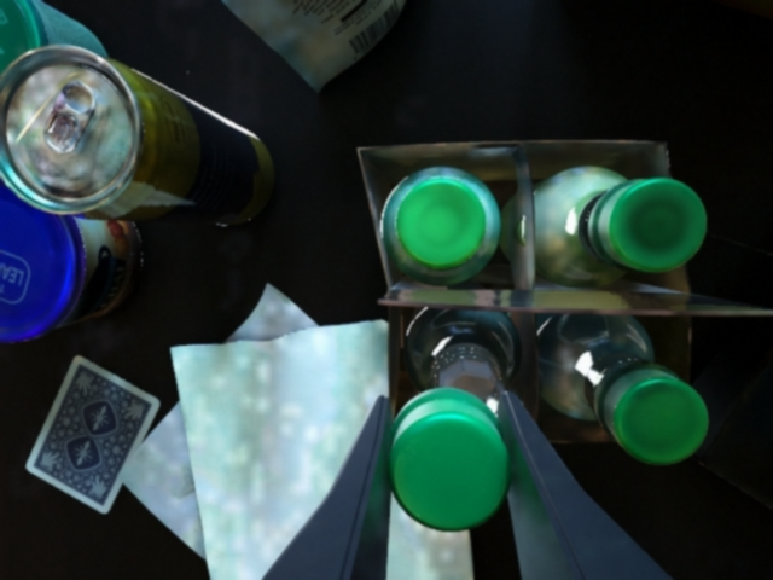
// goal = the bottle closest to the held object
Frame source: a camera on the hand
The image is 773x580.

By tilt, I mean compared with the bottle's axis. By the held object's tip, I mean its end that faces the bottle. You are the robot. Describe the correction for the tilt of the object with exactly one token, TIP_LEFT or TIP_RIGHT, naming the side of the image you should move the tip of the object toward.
TIP_RIGHT
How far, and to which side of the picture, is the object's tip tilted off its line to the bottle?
2° to the left
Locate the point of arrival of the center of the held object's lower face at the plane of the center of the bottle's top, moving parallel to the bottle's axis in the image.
x=445, y=402
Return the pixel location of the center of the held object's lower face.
x=446, y=440
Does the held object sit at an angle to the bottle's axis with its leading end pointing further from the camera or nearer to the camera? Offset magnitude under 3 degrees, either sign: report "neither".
neither
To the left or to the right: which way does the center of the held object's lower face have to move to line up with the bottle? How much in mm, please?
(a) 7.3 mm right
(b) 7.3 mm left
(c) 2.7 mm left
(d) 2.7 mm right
a
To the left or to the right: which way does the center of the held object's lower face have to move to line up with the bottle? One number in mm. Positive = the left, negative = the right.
-7.3
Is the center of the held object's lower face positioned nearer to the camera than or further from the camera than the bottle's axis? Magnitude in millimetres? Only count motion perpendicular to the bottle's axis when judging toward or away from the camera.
1.4 mm nearer
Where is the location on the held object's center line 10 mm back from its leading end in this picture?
x=447, y=456
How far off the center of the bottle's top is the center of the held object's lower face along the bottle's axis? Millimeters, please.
28.5 mm
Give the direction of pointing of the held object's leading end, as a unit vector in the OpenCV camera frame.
[0.08, -0.07, 0.99]
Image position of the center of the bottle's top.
x=471, y=405
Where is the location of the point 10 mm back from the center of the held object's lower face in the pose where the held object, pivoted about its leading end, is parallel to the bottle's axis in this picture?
x=446, y=458
